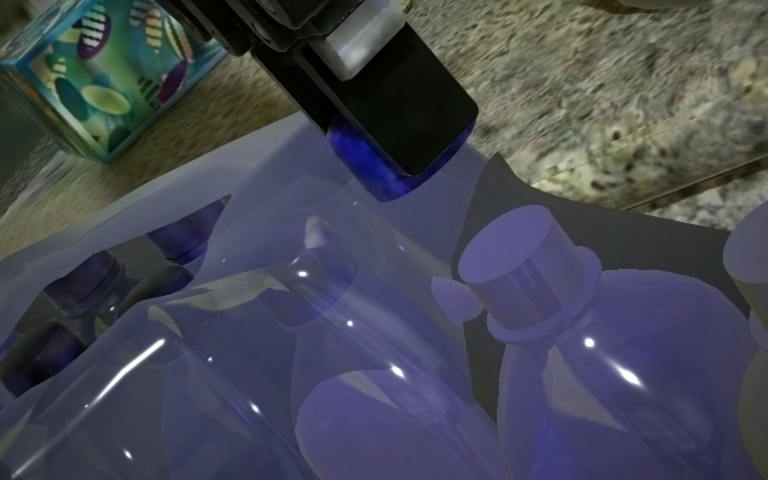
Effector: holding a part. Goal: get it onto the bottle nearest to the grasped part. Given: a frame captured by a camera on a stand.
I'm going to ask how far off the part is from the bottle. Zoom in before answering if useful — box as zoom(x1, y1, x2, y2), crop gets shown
zoom(320, 20, 640, 340)
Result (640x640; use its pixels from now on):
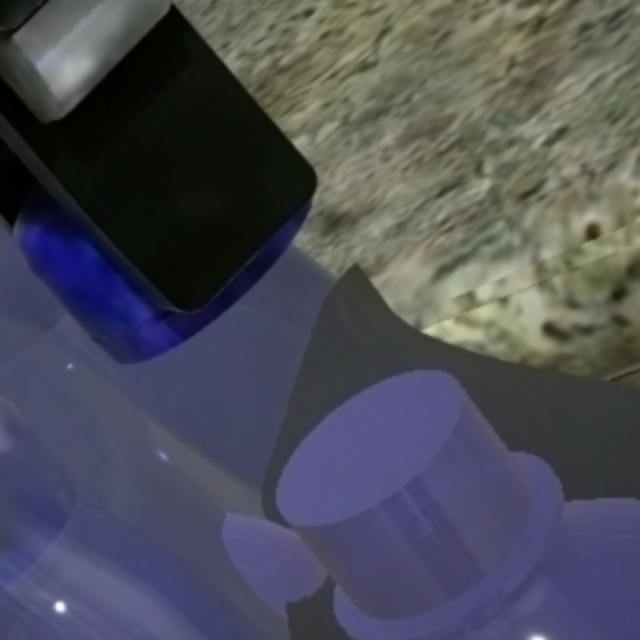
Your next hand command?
Swing the part's rear end 4° right and 4° closer to the camera, pivoting on its lower end. Move the part 2.0 mm right and 4.4 mm closer to the camera. Then push it straight on.
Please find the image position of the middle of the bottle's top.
(367, 446)
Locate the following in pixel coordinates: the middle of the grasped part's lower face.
(209, 269)
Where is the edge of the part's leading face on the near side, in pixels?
(234, 303)
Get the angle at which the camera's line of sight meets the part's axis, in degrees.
73
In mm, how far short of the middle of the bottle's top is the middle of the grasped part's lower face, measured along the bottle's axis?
28.1 mm
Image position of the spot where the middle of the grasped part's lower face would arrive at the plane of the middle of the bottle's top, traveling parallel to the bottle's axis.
(343, 442)
